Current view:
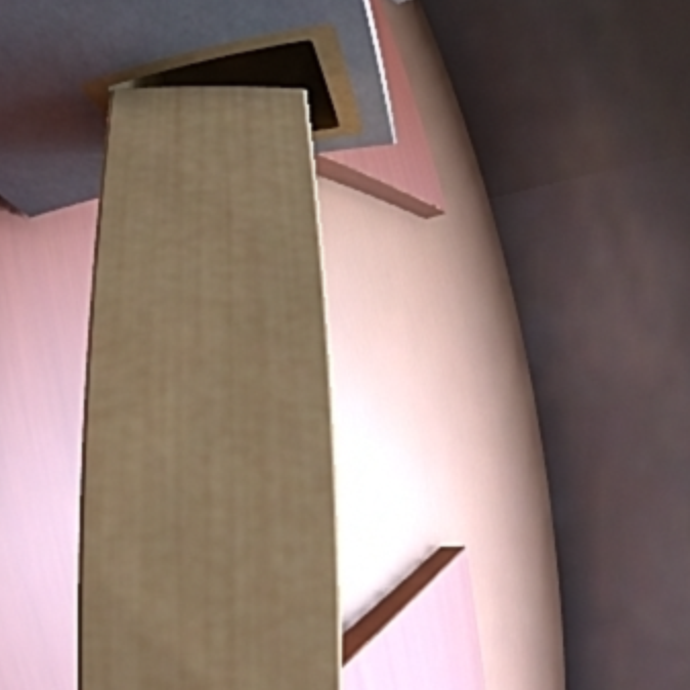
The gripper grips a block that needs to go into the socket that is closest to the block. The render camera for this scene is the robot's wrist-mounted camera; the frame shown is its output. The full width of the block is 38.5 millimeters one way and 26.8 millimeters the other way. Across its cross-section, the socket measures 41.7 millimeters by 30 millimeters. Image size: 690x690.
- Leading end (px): (208, 128)
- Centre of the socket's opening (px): (229, 104)
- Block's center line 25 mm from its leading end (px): (208, 217)
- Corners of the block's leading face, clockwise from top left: (110, 88), (306, 87), (292, 168), (124, 169)
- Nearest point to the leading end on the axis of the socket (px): (229, 116)
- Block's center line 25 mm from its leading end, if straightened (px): (210, 224)
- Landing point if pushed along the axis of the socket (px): (208, 116)

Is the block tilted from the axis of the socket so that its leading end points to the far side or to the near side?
Far side

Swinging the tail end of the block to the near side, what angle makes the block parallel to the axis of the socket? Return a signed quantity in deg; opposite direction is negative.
-6

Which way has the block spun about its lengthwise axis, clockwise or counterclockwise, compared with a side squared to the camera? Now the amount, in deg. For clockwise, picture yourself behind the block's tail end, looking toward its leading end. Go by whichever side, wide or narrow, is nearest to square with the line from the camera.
0 degrees

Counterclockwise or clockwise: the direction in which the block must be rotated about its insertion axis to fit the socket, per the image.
counterclockwise

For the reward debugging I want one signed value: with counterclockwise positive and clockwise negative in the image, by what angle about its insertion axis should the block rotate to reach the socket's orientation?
20°

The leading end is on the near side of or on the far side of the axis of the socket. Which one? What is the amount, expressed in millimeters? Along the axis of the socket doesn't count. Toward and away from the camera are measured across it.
4.3 mm to the far side
